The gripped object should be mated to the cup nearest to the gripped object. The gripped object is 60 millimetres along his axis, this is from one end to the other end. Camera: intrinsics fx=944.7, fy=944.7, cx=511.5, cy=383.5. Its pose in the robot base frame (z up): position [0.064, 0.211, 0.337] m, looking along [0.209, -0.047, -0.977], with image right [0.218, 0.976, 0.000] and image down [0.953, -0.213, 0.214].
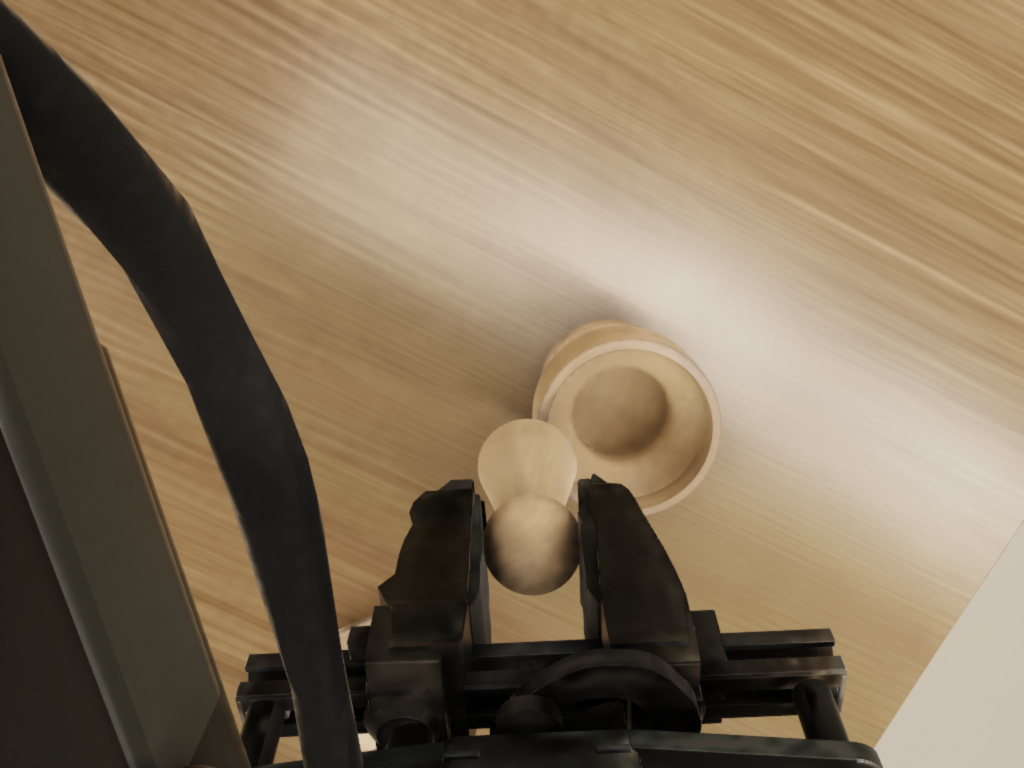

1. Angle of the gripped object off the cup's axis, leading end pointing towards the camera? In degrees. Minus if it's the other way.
1
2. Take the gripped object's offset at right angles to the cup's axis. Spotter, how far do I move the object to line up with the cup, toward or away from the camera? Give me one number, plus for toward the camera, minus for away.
+1 mm
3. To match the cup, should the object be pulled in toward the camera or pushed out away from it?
Pulled in
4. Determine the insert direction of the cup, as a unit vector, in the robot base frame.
[0.00, 0.00, -1.00]
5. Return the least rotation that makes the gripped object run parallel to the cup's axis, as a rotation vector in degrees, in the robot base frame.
[0, -1, 0]
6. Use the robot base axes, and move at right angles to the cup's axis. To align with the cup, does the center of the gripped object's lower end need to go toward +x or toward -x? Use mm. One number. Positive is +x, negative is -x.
-2
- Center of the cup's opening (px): (629,430)
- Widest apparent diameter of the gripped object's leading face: 99 px
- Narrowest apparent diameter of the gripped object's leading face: 94 px
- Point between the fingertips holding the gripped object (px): (531,522)
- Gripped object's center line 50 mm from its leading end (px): (532,545)
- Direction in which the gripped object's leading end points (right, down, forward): [-0.01, -0.23, 0.97]
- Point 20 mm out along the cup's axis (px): (639,453)
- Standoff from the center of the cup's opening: 5 mm
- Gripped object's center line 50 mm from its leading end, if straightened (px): (531,540)
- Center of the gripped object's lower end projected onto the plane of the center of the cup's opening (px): (526,460)
